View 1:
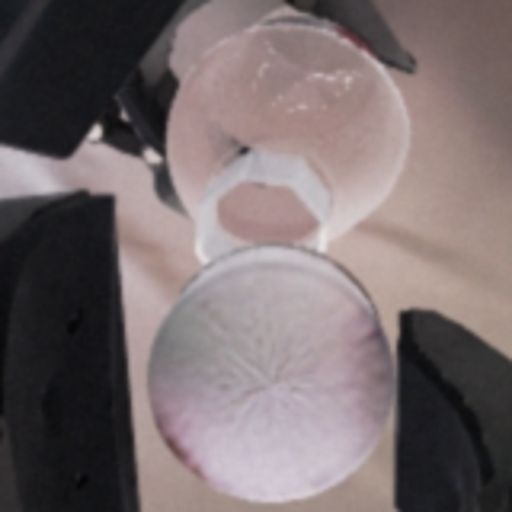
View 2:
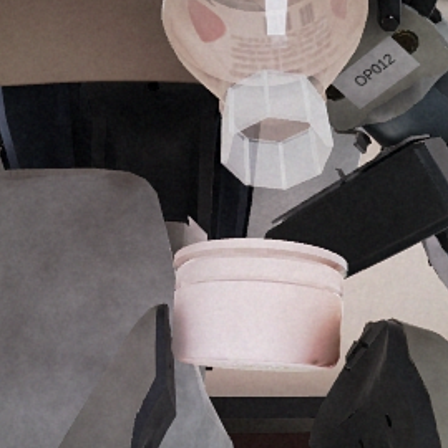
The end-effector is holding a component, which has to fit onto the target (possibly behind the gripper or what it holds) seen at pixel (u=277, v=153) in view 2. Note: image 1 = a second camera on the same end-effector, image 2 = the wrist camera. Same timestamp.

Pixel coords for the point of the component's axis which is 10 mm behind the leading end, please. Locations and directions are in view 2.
(258, 315)
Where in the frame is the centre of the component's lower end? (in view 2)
(260, 264)
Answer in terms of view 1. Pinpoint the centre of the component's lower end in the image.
(273, 350)
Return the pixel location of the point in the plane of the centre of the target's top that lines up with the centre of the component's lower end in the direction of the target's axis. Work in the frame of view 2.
(254, 140)
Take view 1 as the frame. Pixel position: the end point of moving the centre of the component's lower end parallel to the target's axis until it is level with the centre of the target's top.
(290, 259)
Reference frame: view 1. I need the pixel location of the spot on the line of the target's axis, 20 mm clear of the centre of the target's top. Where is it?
(247, 284)
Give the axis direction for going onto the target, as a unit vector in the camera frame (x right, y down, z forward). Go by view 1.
[0.08, -0.37, 0.93]
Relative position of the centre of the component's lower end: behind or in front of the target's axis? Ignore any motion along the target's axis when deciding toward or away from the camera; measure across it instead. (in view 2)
In front
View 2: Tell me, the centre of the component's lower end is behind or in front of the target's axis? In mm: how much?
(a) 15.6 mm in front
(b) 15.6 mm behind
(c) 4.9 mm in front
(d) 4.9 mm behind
c
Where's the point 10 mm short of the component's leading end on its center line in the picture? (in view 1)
(271, 369)
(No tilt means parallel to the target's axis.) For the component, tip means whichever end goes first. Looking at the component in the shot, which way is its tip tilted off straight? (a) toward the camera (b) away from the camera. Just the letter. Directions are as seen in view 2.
a
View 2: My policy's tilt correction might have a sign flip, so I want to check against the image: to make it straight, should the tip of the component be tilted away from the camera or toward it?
The tip should be tilted away from the camera.
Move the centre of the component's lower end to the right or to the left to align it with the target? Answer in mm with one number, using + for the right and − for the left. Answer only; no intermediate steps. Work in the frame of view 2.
+5.1
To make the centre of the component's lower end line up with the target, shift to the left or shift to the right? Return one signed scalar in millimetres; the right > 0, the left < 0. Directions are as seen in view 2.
+5.1
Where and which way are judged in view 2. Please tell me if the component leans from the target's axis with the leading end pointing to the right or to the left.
Right
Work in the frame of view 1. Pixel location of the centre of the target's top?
(260, 239)
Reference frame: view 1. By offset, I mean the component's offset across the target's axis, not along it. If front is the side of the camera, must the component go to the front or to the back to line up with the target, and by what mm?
To the front, 2.8 mm.
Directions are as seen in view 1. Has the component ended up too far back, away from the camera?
Yes
